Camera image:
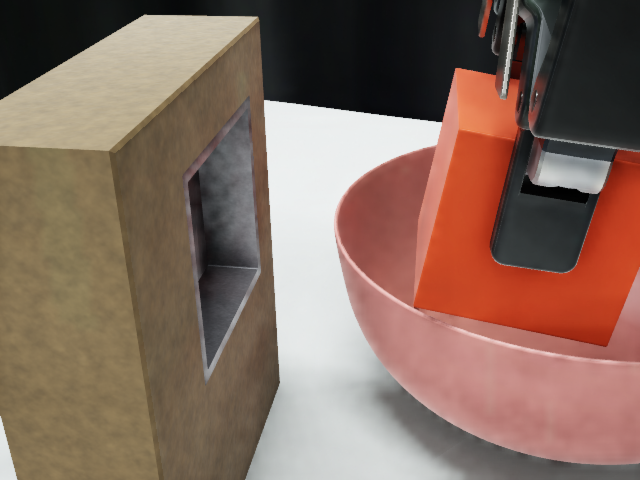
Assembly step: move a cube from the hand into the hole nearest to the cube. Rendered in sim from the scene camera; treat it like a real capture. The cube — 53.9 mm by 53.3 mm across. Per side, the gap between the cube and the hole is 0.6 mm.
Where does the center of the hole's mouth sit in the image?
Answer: (228, 232)
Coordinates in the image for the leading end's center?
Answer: (435, 181)
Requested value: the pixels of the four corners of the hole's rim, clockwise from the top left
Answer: (247, 108), (258, 268), (207, 370), (187, 182)
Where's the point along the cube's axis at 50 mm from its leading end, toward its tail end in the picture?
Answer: (606, 216)
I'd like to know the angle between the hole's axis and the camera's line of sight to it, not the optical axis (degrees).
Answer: 73.9 degrees
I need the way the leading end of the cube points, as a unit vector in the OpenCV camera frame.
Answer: [-0.98, -0.20, 0.04]
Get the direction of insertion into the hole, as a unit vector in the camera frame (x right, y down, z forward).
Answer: [-0.98, -0.06, 0.17]
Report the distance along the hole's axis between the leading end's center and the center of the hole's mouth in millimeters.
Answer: 56 mm
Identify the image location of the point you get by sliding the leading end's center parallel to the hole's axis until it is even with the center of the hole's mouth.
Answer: (247, 172)
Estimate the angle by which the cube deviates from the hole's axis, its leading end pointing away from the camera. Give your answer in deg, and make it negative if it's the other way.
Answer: -7.0
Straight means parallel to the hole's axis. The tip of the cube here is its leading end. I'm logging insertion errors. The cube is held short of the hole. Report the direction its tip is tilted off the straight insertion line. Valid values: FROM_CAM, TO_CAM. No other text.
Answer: TO_CAM
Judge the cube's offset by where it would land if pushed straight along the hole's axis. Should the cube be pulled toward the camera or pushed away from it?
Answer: pulled
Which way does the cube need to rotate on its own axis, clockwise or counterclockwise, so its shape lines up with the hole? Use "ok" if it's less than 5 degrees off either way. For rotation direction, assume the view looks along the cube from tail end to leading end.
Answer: ok
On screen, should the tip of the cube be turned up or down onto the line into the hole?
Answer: down
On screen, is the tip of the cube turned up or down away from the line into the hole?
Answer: up
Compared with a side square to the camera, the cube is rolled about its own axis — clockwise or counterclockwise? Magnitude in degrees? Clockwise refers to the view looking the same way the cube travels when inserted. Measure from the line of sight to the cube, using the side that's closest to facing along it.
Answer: counterclockwise, 23.1 degrees
